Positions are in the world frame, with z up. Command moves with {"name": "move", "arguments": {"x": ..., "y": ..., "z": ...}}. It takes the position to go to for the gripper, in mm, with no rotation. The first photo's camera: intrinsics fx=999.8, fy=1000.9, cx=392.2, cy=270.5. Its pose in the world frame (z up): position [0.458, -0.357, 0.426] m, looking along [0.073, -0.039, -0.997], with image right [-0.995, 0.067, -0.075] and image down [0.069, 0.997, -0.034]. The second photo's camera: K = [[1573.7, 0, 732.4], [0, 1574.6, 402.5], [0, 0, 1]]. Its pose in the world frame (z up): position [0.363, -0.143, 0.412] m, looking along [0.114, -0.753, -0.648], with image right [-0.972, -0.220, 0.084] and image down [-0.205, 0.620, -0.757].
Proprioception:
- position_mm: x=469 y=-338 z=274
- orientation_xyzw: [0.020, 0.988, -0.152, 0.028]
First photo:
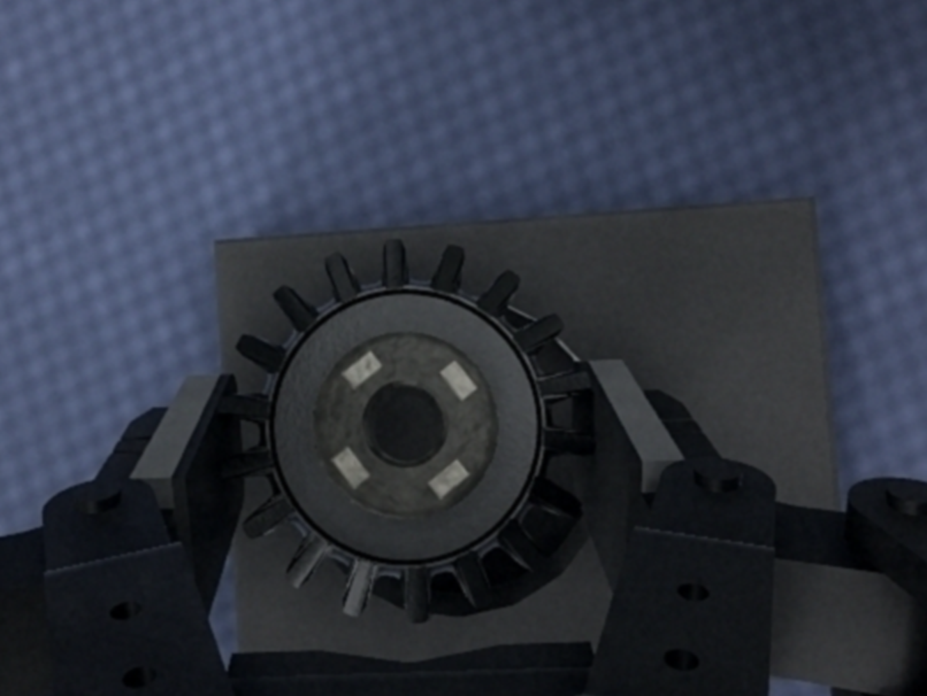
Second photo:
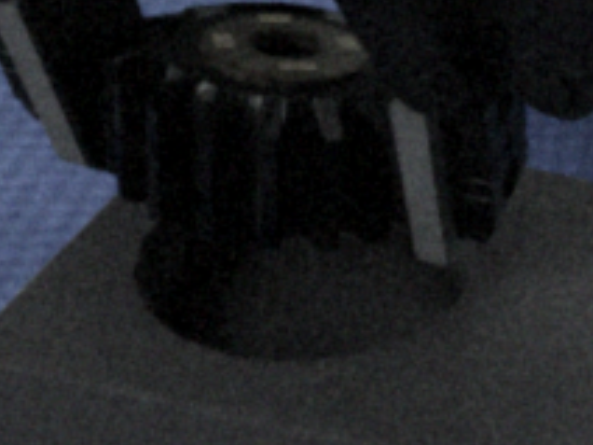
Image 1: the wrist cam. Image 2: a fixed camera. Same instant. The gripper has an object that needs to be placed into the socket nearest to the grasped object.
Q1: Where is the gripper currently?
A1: x=469 y=-338 z=274

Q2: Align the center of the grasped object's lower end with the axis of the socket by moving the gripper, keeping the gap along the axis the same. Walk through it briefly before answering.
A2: Now at x=469 y=-338 z=274
Move by x=-6 y=6 z=0
x: 469 - 6 = 463
y: -338 + 6 = -332
z: 274 + 0 = 274
So: {"name": "move", "arguments": {"x": 463, "y": -332, "z": 274}}
